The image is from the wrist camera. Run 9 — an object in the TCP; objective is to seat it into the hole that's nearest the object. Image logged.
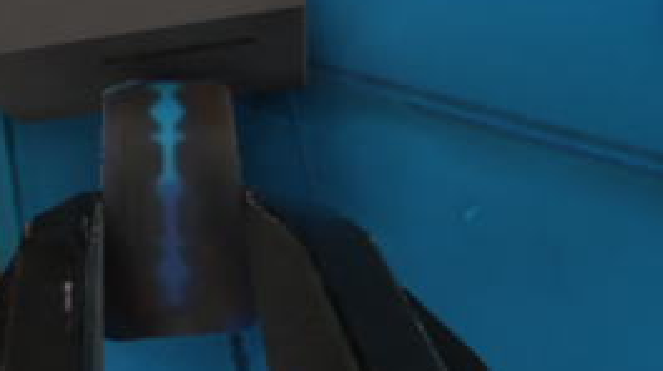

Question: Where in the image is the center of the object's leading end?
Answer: [166, 80]

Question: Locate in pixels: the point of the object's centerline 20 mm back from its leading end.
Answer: [170, 197]

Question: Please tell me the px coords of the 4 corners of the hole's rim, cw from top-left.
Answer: [100, 59], [253, 36], [255, 43], [106, 65]

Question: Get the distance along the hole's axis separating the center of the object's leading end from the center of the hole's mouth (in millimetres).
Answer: 3

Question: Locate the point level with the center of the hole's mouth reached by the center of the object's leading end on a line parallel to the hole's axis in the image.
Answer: [164, 62]

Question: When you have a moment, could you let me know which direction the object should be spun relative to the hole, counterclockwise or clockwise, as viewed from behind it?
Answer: Counterclockwise

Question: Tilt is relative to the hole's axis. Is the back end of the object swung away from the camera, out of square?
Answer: No

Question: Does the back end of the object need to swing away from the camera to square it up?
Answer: Yes

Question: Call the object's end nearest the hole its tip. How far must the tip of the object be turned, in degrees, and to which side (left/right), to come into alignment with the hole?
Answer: 3 degrees, left

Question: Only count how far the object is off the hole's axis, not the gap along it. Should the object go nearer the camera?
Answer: Yes
